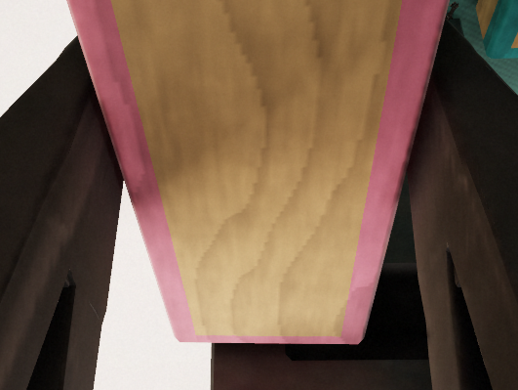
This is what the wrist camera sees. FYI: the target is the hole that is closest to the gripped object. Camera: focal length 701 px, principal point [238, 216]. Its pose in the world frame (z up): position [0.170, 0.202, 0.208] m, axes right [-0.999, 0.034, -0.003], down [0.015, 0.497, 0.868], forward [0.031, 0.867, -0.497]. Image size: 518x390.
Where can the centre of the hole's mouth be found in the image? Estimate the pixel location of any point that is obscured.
[379, 309]
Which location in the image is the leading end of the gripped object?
[268, 302]
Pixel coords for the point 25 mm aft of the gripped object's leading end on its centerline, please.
[266, 225]
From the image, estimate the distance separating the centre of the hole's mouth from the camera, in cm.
12.8 cm
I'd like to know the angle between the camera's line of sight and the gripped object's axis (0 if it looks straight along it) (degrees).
26
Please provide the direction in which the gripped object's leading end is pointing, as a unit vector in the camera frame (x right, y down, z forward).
[0.05, 0.54, 0.84]
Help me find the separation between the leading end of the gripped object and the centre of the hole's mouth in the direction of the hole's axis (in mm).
4.7
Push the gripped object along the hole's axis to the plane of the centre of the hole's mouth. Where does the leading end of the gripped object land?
[268, 312]
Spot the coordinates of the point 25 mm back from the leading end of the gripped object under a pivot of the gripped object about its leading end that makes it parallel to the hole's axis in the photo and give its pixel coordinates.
[269, 233]
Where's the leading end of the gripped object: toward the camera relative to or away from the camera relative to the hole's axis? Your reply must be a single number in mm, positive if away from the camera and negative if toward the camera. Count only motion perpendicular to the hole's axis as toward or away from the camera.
-4.9
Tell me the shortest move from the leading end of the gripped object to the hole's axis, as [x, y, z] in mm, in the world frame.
[-19.8, 0.0, -0.4]
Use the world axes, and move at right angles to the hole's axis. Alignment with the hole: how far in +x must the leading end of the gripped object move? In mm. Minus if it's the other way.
-19.8
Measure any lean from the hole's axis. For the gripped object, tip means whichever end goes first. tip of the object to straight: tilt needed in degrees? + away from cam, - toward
+3°
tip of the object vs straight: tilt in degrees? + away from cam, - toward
-3°
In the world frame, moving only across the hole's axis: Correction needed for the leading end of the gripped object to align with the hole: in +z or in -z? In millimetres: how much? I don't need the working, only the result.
0.4 mm -z
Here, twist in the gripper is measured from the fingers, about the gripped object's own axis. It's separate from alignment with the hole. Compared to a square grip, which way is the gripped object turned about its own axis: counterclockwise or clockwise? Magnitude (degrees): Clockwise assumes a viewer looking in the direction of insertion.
1° clockwise
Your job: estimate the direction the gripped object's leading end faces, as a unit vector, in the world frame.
[-0.02, 1.00, 0.05]
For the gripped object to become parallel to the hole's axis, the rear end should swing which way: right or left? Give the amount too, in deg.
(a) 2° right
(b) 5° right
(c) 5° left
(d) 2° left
a
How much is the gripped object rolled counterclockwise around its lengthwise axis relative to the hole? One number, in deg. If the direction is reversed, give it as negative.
-2
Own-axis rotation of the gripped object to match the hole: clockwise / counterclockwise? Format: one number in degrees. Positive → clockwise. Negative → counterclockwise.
-2
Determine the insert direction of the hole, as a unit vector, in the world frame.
[0.00, 1.00, 0.00]
